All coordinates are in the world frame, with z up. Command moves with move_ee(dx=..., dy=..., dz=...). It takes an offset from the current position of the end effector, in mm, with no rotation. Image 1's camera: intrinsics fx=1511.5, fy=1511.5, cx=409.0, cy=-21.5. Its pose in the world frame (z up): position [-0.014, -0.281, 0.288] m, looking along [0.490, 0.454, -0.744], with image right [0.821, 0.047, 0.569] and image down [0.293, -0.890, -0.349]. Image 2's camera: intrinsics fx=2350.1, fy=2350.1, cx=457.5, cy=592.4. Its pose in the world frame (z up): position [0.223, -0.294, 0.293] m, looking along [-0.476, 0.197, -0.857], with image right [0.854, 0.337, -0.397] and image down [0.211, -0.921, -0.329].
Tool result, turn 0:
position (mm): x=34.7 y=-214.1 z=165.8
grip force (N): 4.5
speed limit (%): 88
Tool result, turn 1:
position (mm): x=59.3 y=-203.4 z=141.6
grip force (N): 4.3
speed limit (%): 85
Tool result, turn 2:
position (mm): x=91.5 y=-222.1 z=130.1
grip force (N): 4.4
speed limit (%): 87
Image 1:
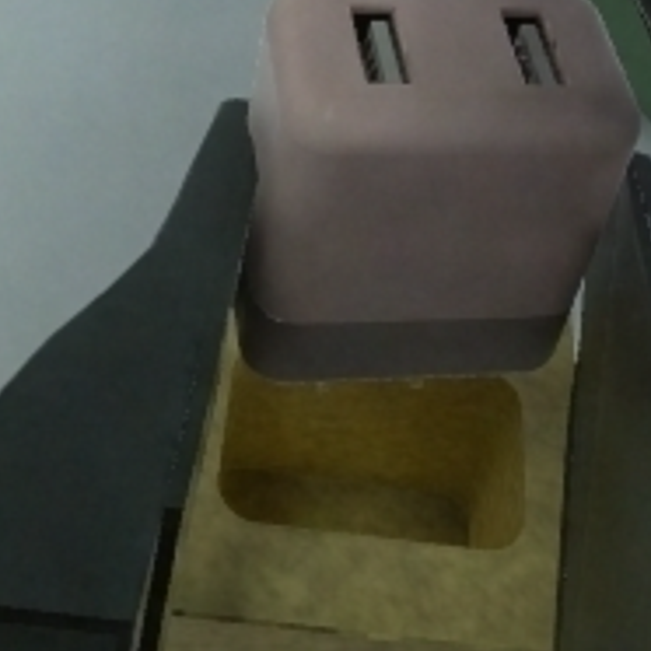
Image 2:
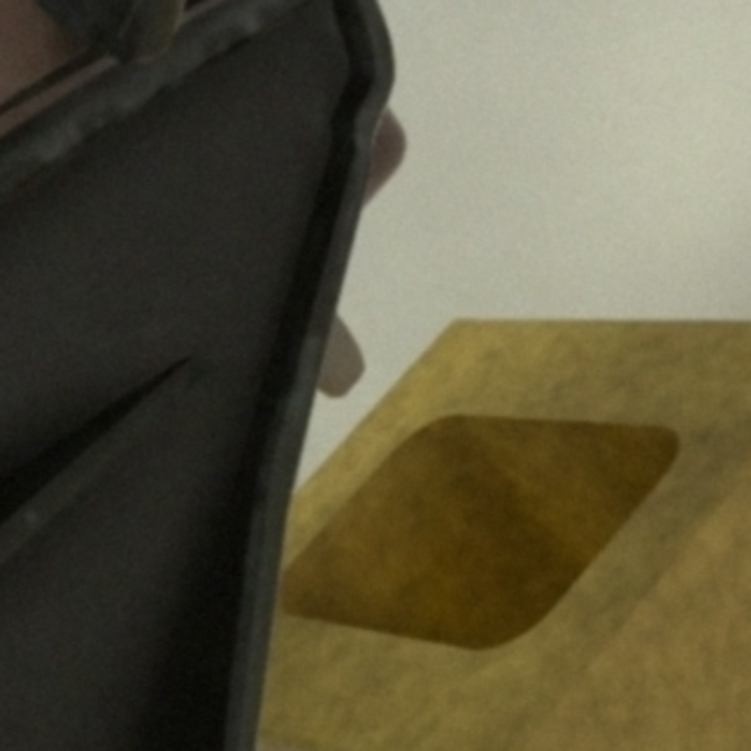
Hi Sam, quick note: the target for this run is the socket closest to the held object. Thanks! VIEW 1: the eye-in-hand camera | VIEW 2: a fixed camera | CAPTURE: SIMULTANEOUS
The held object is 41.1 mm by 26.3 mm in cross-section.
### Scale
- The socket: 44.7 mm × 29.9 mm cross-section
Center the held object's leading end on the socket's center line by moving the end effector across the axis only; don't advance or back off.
move_ee(dx=5.0, dy=2.6, dz=1.1)
